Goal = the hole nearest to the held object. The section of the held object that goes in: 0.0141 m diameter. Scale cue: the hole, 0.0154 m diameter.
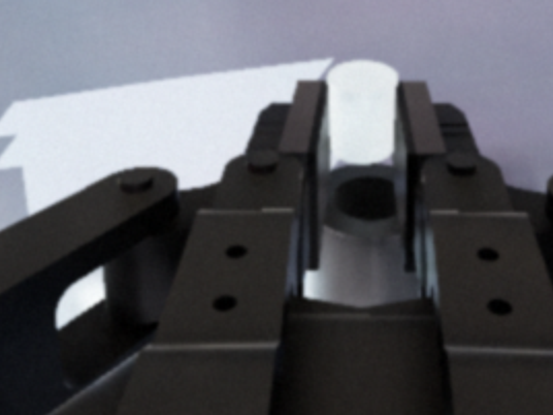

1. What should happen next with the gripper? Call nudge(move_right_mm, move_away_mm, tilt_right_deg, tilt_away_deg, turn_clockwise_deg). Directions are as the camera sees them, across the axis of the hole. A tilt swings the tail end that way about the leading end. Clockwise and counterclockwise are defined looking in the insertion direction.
nudge(1.9, -8.1, 1, 1, 0)
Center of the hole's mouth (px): (370, 197)
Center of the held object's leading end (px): (362, 148)
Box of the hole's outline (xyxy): [333, 176, 407, 220]

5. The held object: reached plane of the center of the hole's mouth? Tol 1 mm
No
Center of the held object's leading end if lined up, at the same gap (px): (370, 169)
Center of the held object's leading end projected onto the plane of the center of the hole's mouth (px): (361, 175)
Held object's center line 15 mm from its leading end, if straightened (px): (363, 85)
